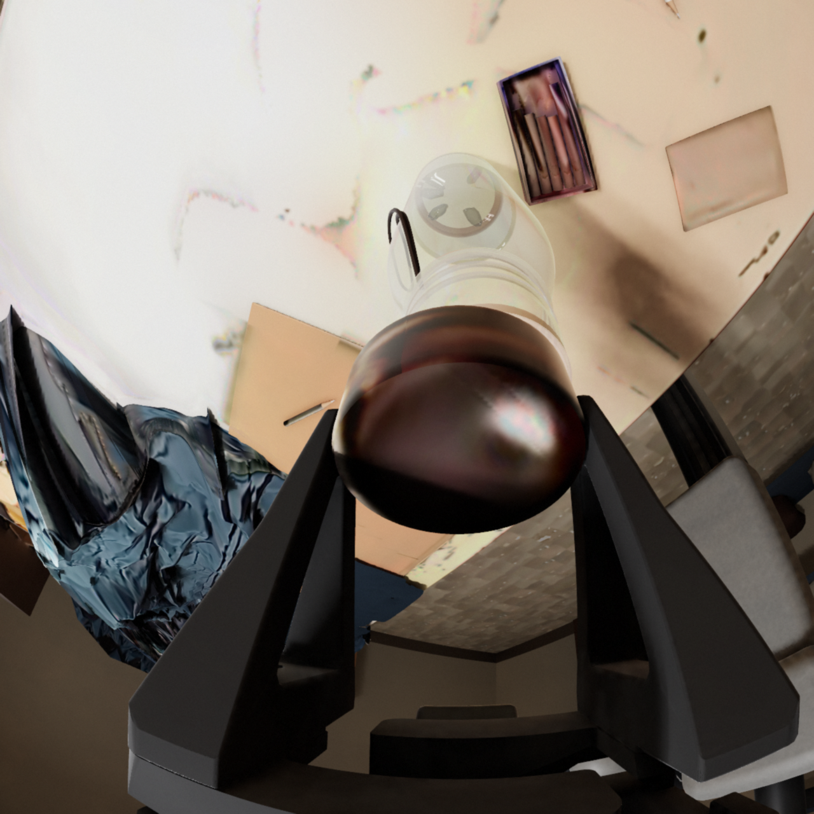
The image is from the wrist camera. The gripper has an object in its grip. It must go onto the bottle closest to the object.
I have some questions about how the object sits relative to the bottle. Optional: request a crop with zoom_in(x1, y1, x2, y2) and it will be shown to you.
zoom_in(290, 180, 680, 570)
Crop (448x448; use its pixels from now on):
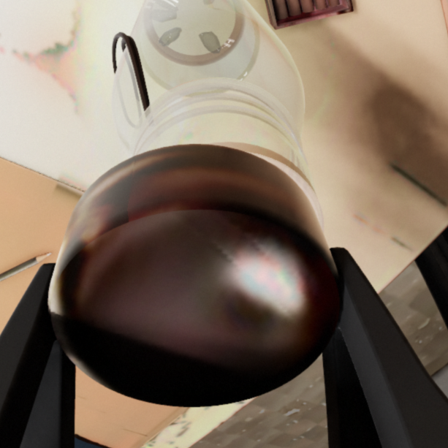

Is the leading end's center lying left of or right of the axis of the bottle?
left

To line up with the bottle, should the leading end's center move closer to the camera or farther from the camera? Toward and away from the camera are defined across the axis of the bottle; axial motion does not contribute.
farther

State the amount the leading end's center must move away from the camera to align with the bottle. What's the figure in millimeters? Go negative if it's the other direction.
4
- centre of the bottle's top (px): (226, 242)
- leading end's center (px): (193, 258)
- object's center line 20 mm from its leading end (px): (195, 330)
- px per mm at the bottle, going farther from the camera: 3.4
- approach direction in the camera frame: [0.08, -0.65, 0.75]
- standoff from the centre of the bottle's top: 10 mm
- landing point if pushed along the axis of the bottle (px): (192, 230)
